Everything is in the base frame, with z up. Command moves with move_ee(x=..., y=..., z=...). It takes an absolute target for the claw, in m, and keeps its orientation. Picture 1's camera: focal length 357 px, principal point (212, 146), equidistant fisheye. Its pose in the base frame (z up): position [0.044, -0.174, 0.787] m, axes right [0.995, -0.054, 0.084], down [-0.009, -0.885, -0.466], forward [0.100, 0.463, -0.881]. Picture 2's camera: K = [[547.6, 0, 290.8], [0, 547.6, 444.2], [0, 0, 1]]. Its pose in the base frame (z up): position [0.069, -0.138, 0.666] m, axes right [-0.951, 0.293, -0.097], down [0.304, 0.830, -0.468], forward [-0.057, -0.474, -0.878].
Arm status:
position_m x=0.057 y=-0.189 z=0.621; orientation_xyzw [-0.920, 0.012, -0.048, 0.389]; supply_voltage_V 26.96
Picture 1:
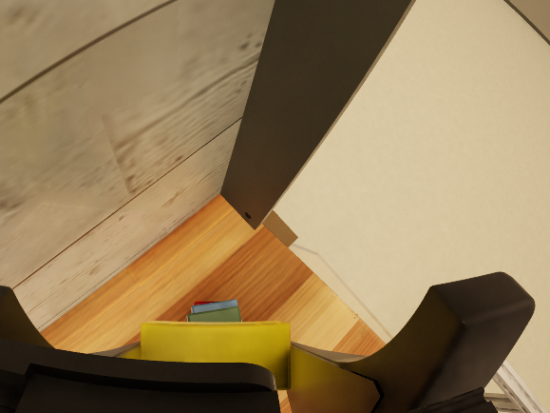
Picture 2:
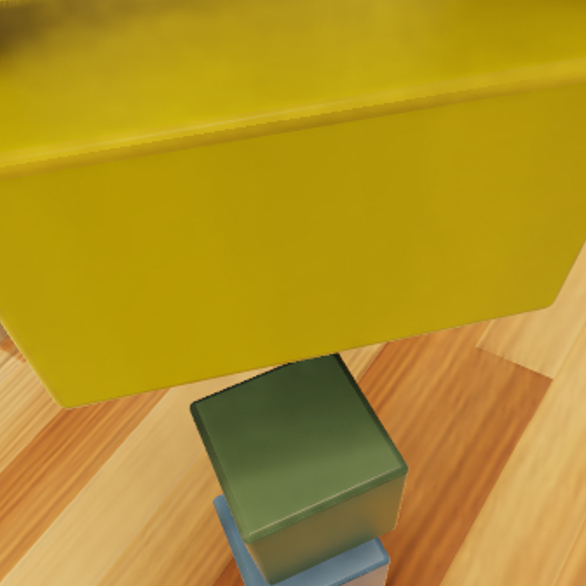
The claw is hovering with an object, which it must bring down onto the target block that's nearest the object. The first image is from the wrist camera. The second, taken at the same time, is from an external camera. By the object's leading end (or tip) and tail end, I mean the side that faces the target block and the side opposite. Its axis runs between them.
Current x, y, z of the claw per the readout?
x=0.057 y=-0.189 z=0.621
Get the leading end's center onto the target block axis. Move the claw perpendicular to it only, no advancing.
move_ee(x=0.061, y=-0.182, z=0.621)
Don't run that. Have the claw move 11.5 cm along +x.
move_ee(x=0.172, y=-0.189, z=0.621)
